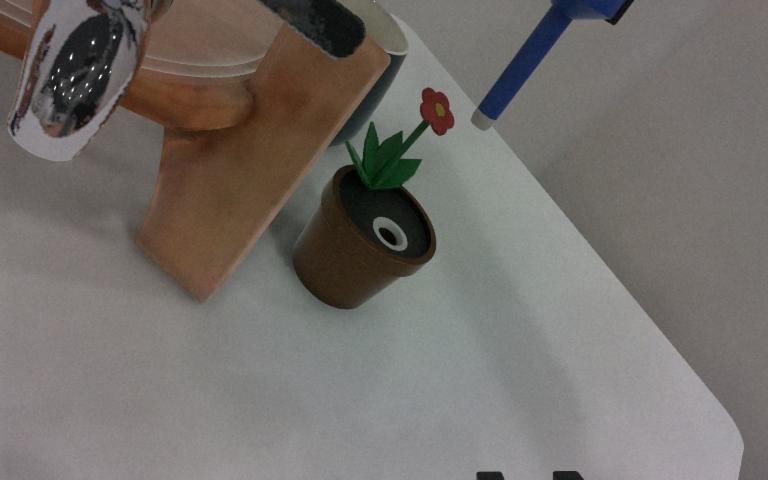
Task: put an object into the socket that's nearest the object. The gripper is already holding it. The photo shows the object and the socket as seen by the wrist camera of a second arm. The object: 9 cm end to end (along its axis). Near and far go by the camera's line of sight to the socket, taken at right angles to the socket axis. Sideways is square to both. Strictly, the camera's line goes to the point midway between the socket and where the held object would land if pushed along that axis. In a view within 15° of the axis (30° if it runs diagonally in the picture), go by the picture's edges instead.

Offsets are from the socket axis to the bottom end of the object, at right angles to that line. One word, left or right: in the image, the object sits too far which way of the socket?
left
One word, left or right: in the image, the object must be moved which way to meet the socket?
right
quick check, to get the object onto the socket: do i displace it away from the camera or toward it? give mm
toward the camera, 8 mm
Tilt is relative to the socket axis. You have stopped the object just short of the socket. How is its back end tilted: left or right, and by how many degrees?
Left, 7°
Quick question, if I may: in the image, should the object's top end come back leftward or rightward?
It should come back 7° rightward.
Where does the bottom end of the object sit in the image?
[478, 124]
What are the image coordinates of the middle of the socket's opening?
[390, 233]
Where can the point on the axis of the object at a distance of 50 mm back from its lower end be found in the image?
[549, 28]
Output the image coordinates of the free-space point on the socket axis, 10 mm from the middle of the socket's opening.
[402, 221]
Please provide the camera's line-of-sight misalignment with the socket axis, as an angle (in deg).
58°
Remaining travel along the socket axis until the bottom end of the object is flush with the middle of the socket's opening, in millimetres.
70 mm
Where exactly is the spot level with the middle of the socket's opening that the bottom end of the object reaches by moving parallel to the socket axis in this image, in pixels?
[387, 219]
